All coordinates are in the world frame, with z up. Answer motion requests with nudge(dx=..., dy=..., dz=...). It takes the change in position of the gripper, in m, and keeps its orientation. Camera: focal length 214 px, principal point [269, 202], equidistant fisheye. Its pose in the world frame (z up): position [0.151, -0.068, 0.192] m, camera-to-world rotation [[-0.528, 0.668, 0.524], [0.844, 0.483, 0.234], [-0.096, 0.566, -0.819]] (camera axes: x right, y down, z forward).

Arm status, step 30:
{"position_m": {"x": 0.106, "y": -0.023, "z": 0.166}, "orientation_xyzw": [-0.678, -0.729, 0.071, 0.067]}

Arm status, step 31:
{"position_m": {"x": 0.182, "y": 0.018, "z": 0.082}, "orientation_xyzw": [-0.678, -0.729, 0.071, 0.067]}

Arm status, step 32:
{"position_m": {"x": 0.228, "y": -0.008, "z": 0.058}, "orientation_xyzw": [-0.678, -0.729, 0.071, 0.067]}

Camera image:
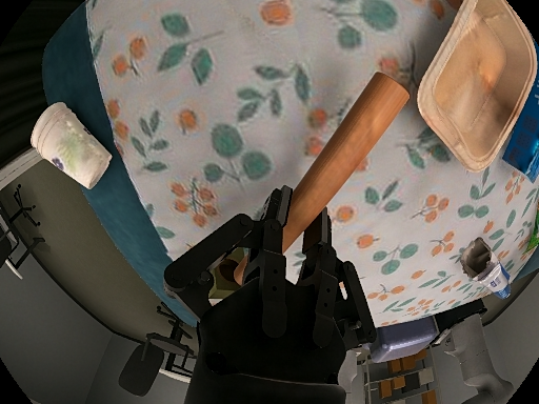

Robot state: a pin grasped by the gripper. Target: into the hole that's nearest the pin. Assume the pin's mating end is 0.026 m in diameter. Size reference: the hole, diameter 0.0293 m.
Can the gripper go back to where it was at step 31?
nudge(dx=-0.046, dy=0.026, dz=0.024)
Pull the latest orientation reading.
[-0.678, -0.729, 0.071, 0.067]
